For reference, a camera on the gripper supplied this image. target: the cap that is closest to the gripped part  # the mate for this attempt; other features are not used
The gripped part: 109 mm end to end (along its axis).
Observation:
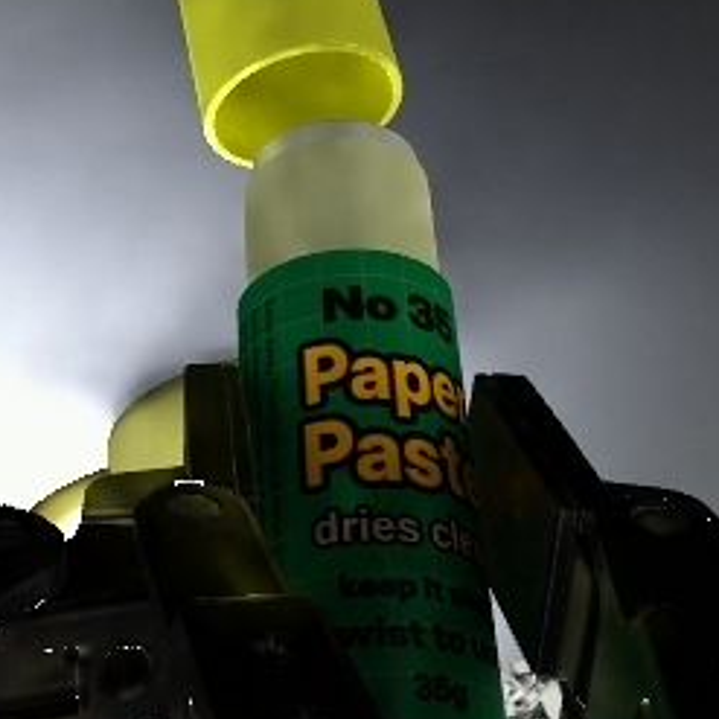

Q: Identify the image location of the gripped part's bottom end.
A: (333, 170)
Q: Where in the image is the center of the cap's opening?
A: (303, 111)
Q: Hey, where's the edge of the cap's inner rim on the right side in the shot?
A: (394, 85)
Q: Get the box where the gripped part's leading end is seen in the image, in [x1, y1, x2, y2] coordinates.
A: [250, 115, 417, 219]
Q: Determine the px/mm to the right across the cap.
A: 6.7
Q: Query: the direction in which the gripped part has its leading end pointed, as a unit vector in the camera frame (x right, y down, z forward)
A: [0.03, -0.86, 0.52]
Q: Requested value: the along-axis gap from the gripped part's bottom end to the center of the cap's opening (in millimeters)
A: 9.6 mm
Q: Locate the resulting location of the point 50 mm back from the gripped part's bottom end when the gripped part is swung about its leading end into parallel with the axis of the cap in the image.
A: (413, 481)
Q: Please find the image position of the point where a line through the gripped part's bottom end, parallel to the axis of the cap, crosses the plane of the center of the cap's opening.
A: (319, 119)
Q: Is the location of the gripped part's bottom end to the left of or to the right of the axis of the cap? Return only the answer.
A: right
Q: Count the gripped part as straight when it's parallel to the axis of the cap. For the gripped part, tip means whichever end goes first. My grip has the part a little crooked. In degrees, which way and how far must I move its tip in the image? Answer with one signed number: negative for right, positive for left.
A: 8.0°
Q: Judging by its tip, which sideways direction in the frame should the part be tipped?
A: Left
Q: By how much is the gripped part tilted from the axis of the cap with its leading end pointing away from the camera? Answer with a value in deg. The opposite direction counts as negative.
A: 6.2
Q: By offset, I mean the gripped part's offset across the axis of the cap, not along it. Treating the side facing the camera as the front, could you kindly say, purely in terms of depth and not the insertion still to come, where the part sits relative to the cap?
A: Behind it
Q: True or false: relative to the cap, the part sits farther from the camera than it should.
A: True
